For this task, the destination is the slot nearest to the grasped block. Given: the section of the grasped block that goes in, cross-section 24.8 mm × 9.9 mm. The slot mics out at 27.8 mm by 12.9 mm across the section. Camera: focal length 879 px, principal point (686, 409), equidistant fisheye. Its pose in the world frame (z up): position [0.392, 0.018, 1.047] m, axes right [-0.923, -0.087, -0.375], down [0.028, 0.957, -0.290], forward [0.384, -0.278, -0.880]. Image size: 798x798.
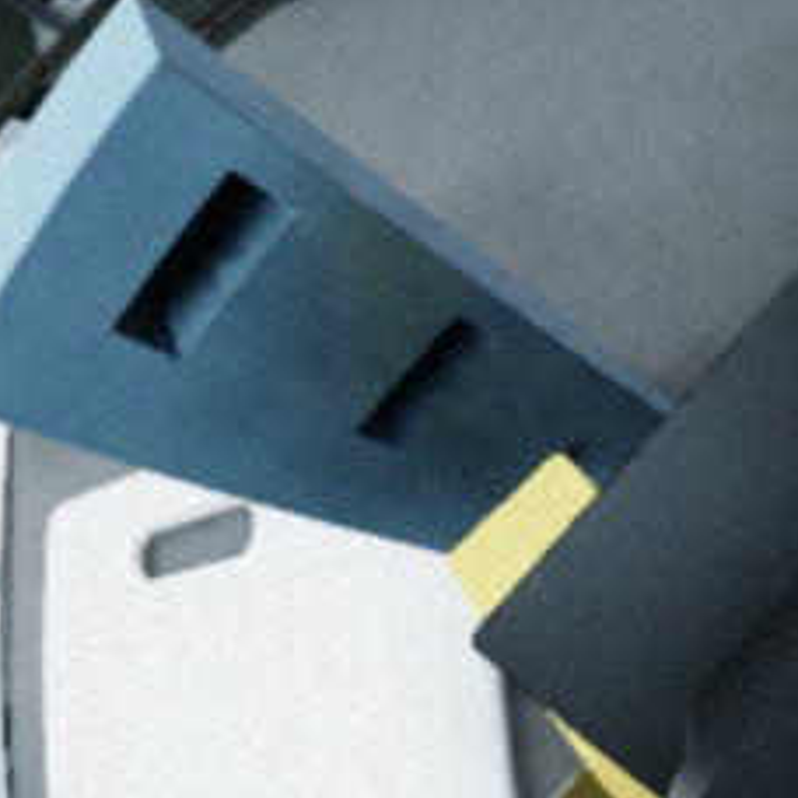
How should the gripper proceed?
Tilt the grasped block's back end 6° farther from the camera, pivoting on its leading end. Turn it 10° counterclockwise, as seen from its back end. Then push it straight in.
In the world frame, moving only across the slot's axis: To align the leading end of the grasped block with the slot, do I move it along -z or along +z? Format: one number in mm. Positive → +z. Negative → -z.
0
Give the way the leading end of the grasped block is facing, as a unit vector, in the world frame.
[0.75, -0.65, -0.09]
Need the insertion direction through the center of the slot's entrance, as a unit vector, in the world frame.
[0.72, -0.69, 0.00]
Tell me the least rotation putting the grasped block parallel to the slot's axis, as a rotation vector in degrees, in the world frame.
[-4, -4, -3]
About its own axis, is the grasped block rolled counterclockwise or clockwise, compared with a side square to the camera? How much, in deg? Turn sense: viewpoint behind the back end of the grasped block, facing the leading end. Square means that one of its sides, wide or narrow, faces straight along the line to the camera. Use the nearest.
Counterclockwise, 9°
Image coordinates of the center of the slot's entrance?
(427, 386)
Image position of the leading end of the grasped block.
(515, 515)
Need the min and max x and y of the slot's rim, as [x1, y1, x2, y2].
[353, 314, 500, 450]
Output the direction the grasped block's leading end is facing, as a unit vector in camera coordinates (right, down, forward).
[-0.60, -0.58, 0.55]
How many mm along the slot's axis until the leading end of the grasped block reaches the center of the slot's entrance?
32 mm
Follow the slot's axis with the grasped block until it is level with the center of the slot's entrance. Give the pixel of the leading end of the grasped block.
(424, 386)
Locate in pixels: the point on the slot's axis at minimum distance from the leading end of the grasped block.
(518, 515)
